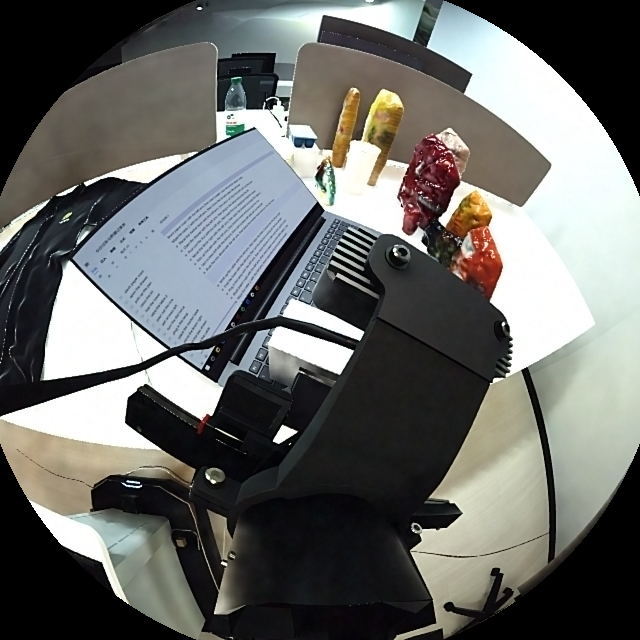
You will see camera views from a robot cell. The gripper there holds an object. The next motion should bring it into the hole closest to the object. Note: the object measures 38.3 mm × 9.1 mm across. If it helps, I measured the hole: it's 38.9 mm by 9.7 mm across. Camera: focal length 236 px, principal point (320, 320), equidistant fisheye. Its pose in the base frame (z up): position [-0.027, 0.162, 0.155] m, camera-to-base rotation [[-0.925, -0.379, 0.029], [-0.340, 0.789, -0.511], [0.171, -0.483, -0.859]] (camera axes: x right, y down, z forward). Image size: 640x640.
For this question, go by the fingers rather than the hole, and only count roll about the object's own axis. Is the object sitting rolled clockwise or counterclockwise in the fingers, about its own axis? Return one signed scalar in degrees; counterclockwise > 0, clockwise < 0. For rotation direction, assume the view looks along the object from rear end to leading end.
-1

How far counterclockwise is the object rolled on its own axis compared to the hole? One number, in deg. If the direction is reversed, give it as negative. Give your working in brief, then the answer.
Across its leading end, its midline runs from (297, 372) to (341, 393)
Matched to the hole, that would run from (296, 374) to (342, 392)
So it's rolled about 9° clockwise
Answer: -9

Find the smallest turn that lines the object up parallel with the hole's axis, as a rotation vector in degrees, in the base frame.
[-7, 0, 0]

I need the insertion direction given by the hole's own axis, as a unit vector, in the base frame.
[0.00, -1.00, 0.00]

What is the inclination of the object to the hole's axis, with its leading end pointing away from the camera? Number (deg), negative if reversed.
+7

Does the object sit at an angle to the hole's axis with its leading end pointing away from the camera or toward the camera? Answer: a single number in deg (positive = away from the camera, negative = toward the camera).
+7

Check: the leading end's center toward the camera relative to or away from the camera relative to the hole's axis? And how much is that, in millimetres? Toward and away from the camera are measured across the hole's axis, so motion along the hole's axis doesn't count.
Can't tell exactly from this view: probably between 8.0 mm toward and 4.0 mm away. A closer look or another angle would help.
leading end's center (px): (319, 383)
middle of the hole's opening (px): (322, 377)
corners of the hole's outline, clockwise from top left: (299, 366), (346, 385), (343, 388), (298, 370)
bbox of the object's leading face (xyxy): [295, 370, 344, 395]
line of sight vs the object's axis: 67°
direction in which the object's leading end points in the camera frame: [0.31, -0.73, 0.61]
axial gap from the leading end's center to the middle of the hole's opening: 6.4 mm
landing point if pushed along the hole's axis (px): (322, 376)
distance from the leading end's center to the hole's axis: 4.5 mm
